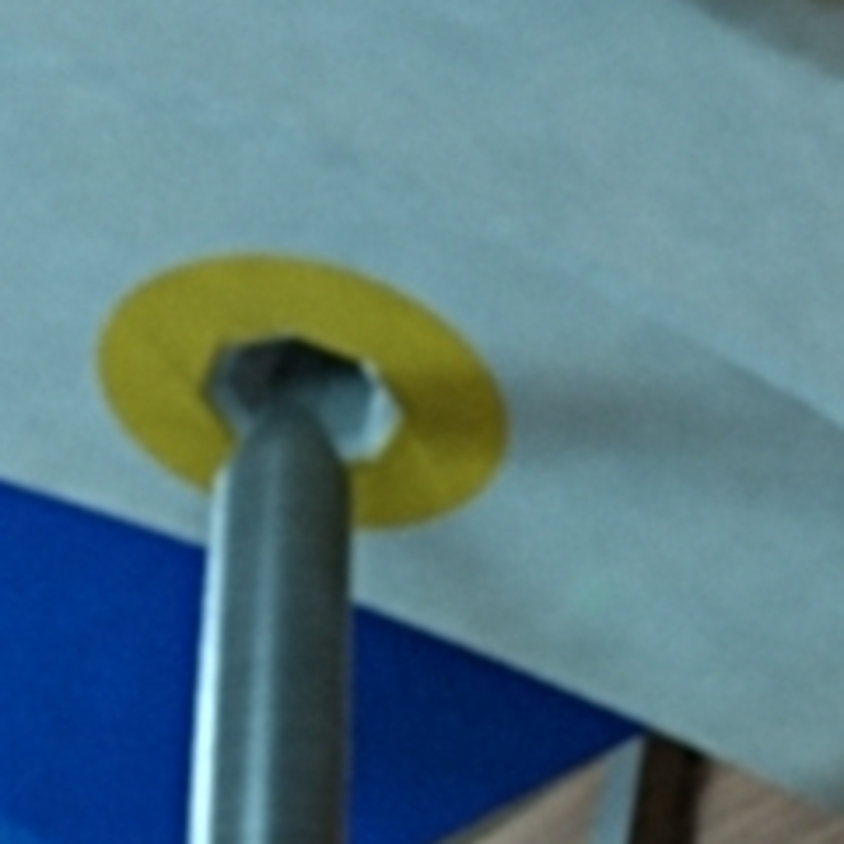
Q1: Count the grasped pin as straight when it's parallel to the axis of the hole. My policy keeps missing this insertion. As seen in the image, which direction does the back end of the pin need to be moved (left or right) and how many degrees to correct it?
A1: Left, 11.7 degrees
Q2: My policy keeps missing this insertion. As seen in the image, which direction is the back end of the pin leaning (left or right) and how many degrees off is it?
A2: Right, 11.7 degrees
